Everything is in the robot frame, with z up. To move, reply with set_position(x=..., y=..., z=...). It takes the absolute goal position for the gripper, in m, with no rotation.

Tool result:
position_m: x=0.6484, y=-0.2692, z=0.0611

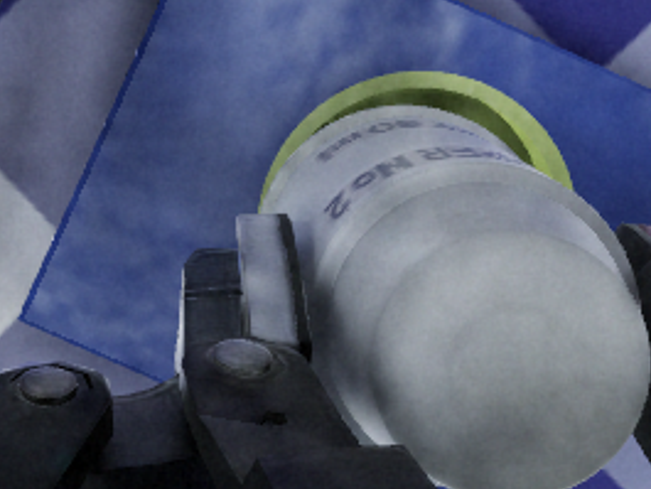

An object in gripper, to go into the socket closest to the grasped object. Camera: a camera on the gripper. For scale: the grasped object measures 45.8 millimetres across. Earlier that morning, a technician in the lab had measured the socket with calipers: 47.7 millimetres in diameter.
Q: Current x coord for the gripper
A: 0.6484 m
